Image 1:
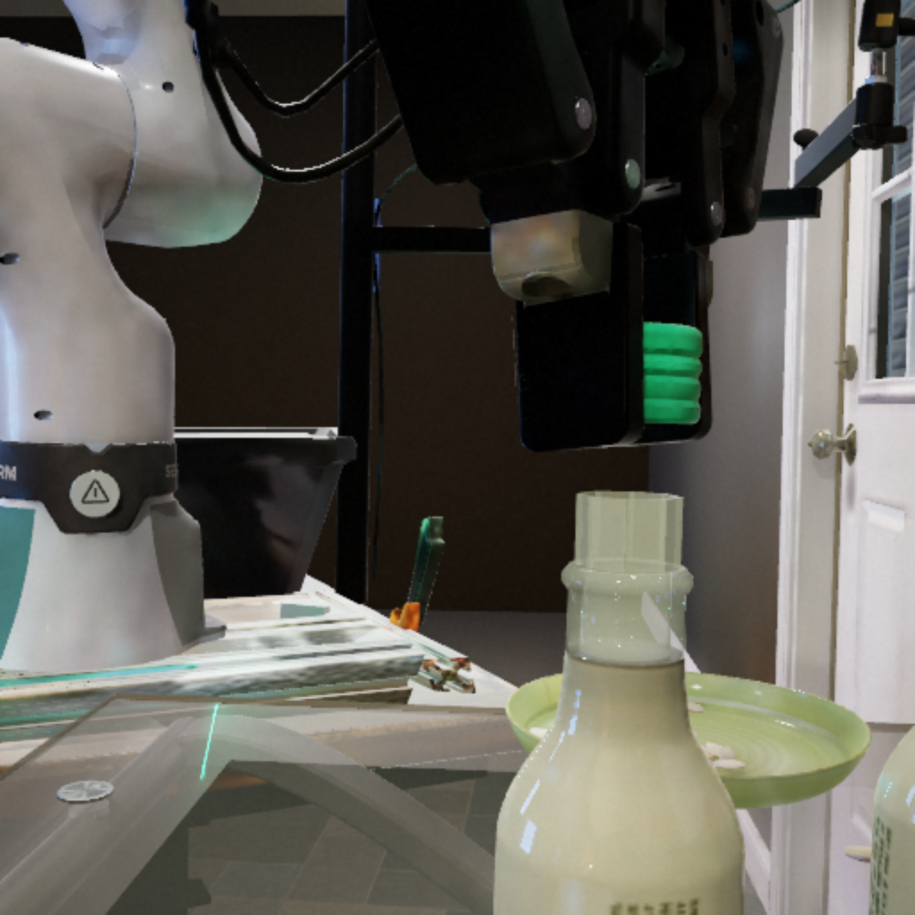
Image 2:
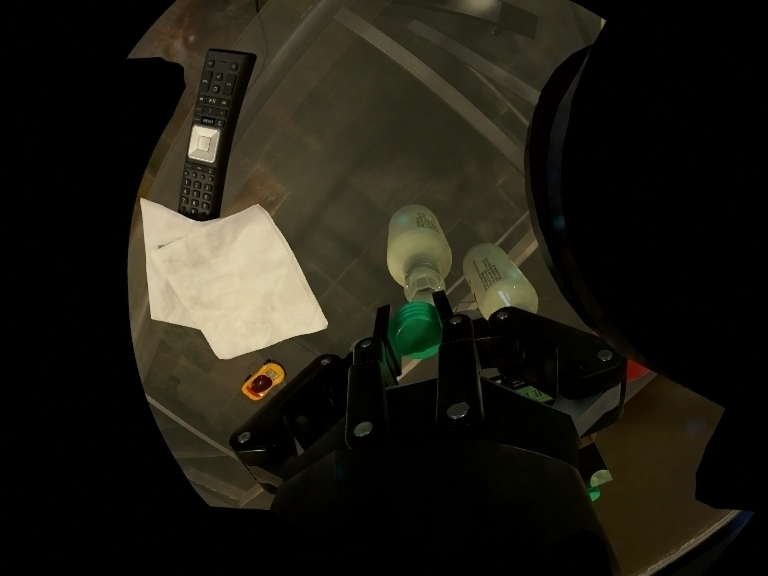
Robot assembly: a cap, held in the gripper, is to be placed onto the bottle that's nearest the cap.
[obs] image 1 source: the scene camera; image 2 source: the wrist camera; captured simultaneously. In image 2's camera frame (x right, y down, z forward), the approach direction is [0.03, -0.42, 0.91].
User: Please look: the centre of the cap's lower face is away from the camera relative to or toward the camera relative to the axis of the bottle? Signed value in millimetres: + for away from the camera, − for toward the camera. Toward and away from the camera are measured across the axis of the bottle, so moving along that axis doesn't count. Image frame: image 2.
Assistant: 3.8

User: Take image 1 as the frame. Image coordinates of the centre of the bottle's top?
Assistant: (629, 495)

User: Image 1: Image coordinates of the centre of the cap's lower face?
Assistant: (629, 421)

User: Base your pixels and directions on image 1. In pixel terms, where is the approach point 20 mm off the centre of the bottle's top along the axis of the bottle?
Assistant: (632, 392)

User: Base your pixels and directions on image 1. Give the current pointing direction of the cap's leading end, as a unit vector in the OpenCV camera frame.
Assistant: [-0.03, 1.00, 0.05]

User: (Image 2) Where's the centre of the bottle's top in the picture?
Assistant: (426, 301)

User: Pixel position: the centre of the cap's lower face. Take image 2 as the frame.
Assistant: (417, 321)

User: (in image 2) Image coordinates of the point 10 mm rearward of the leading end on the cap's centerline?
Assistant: (418, 331)

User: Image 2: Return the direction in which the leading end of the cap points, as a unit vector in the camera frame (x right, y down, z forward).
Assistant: [0.03, -0.43, 0.90]

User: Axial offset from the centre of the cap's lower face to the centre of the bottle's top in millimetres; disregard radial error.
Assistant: 14.4 mm

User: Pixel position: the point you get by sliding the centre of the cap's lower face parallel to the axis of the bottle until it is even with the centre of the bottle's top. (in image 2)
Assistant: (416, 308)

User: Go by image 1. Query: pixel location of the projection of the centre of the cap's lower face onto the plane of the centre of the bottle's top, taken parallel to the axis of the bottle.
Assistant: (626, 498)
